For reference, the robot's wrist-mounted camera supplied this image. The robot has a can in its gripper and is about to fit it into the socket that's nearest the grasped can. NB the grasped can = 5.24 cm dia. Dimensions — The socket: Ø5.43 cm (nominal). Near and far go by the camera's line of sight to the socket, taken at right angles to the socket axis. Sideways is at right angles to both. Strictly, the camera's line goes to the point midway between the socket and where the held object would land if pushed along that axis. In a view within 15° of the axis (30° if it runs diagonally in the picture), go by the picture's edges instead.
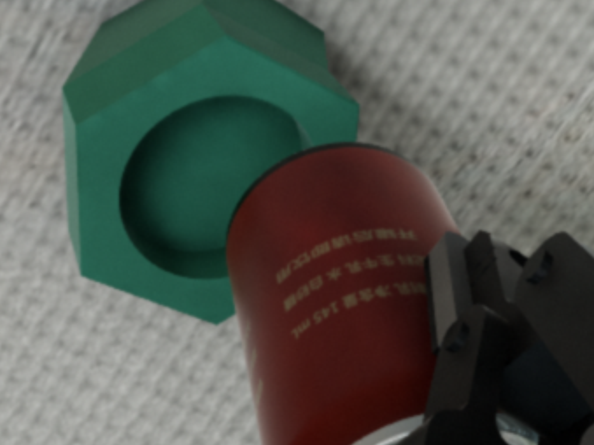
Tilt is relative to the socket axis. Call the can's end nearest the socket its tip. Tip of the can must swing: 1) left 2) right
1
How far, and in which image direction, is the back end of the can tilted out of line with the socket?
9° to the left
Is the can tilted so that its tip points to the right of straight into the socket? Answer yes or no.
yes
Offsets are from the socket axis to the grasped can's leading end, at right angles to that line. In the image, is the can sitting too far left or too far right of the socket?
Right
